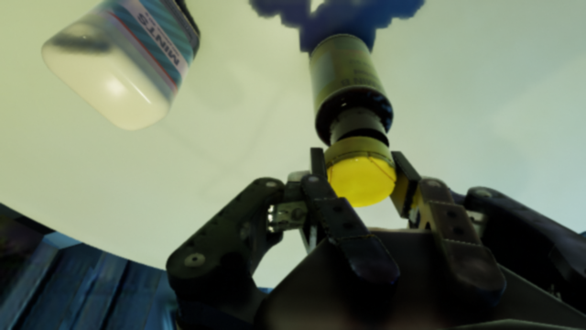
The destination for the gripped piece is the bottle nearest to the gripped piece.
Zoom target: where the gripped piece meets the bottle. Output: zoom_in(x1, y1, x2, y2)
zoom_in(290, 70, 420, 200)
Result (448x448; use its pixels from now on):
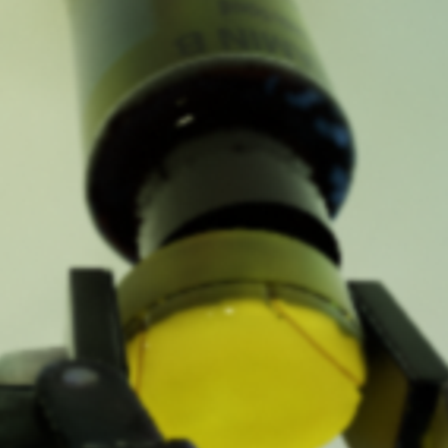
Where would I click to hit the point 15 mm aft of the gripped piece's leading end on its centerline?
(234, 391)
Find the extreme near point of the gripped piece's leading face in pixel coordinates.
(203, 233)
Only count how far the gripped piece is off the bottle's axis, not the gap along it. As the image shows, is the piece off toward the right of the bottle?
No
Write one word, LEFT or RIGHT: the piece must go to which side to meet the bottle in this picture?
RIGHT
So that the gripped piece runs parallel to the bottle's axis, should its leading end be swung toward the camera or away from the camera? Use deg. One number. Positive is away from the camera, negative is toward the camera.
-1
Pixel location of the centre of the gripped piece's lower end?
(225, 321)
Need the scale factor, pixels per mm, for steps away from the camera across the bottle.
4.2
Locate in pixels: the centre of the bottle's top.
(241, 276)
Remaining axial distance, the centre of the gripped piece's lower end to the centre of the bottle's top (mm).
7.2 mm
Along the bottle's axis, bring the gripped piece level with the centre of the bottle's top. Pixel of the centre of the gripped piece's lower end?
(218, 291)
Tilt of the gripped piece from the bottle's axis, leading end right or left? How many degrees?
right, 3°
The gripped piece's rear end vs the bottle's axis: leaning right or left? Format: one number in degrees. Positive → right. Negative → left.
-3
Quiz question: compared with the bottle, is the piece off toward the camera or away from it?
Away from it
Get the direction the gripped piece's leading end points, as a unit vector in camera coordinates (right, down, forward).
[0.05, -0.72, 0.69]
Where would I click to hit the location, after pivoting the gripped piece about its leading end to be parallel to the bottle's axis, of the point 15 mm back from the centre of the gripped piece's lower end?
(240, 391)
